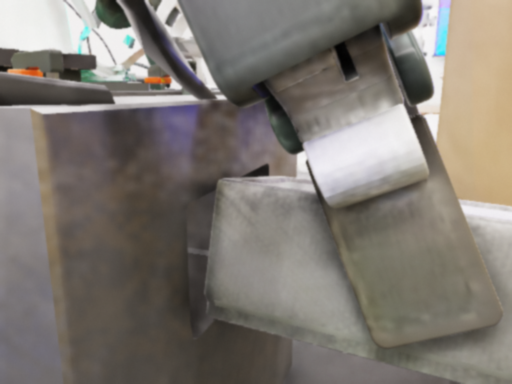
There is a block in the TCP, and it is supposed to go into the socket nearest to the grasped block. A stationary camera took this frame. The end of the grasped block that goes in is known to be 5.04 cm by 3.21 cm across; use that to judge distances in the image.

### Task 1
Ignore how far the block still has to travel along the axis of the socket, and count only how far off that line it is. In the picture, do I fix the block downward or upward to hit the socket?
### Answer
Fix it downward in the picture.
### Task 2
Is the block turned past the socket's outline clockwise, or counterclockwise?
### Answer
clockwise
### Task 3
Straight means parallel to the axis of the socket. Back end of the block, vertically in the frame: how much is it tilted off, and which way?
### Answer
3°, down
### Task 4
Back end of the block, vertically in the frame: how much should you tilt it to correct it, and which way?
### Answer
3°, up
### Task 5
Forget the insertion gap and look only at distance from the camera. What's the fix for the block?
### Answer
Move it toward the camera.
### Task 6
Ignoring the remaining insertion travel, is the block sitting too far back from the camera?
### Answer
Yes.
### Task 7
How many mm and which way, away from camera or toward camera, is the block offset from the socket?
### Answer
2 mm away from the camera.
